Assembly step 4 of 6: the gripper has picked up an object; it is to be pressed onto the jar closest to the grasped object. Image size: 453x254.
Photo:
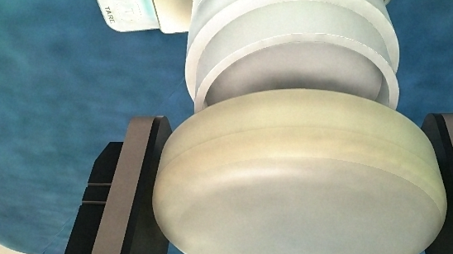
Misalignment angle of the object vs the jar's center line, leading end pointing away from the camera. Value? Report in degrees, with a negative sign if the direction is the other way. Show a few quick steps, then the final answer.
If it were straight, the object would be seen about 58° from end-on
It's seen about 58° from end-on
Its tail end leans 58 - 58 = 0°
Final answer: 0
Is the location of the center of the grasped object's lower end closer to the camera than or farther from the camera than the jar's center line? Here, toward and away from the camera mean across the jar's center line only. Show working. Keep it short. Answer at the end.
Leading end at (292, 178), jar at (294, 113)
Gap along the axis ≈ 13.6 mm
Pushed straight on, it lands at (286, 127)
Its miss has a component of 13.3 px farther from the camera
Scale that way ≈ 2.83 px/mm
Offset = 13.3 / 2.83 = 4.7 mm
Final answer: Farther
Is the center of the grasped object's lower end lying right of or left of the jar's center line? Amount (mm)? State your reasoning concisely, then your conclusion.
Leading end at (292, 178), jar at (294, 113)
Gap along the axis ≈ 13.6 mm
Pushed straight on, it lands at (286, 127)
Its miss has a component of 9.2 px left
Scale that way ≈ 4.51 px/mm
Offset = 9.2 / 4.51 = 2.0 mm
Final answer: 2.0 mm left
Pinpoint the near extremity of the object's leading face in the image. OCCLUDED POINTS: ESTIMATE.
(280, 87)
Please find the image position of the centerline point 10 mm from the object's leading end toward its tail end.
(292, 222)
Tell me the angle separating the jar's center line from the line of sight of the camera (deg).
50
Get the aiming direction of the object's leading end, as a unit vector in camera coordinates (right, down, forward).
[0.08, -0.80, 0.60]
